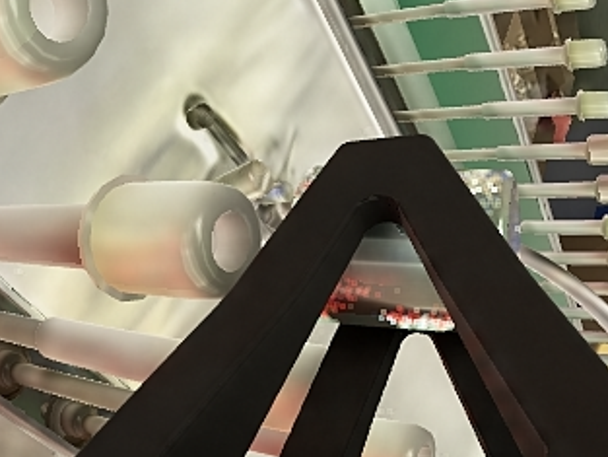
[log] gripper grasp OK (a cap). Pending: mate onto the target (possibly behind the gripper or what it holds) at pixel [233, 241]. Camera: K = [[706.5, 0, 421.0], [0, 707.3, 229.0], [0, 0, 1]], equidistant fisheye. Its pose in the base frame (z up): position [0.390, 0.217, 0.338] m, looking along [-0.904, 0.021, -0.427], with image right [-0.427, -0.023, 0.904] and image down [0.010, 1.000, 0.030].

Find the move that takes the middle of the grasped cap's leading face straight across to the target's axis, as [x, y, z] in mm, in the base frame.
[5.5, 0.0, 0.0]

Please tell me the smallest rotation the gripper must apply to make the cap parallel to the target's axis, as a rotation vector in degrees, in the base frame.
[1, 13, 0]

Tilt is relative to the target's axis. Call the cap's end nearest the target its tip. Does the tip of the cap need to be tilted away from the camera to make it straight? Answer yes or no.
yes

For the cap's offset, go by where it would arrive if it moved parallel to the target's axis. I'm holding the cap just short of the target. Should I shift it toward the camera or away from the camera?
I should shift it toward the camera.

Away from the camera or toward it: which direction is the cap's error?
Away from the camera.

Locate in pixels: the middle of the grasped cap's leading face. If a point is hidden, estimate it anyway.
(316, 243)

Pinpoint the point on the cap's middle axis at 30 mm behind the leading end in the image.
(498, 252)

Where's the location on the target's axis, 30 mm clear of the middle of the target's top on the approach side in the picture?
(390, 249)

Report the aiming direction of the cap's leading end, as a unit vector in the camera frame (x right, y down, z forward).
[-0.98, -0.04, 0.20]

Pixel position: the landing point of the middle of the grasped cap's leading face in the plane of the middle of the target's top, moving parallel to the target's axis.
(254, 240)
